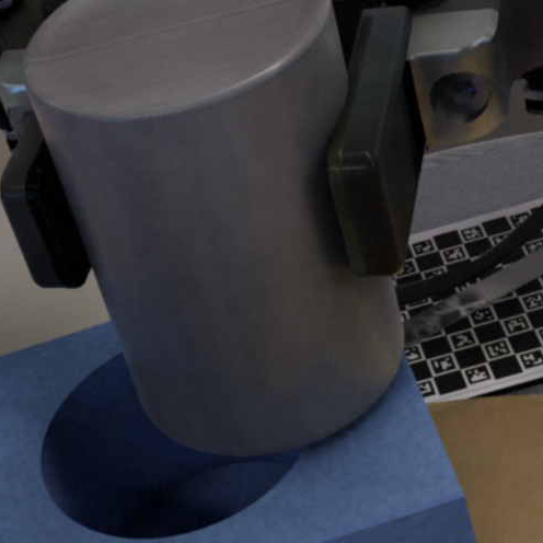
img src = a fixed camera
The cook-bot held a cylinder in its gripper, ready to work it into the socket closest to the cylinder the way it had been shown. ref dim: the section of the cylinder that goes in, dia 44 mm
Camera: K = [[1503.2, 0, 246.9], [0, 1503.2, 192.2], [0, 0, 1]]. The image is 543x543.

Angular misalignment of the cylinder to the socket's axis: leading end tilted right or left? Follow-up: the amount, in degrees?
Left, 1°
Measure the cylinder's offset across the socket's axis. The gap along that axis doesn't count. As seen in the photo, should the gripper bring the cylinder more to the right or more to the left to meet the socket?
It should bring it more to the left.
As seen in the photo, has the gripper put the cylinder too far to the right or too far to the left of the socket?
It has put it too far to the right.
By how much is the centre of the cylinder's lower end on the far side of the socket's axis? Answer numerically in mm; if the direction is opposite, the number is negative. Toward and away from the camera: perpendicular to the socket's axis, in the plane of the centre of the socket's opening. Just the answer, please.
5.2
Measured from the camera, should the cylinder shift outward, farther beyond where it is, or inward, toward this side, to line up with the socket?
Inward
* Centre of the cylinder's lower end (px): [270, 357]
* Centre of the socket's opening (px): [176, 425]
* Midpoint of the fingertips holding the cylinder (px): [193, 246]
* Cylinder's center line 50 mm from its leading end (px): [191, 96]
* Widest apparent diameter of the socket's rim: 286 px
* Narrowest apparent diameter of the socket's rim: 194 px
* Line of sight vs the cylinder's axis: 49°
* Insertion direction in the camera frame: [0.25, 0.79, 0.56]
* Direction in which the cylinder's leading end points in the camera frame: [0.23, 0.79, 0.57]
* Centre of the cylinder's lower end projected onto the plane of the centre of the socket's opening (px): [273, 366]
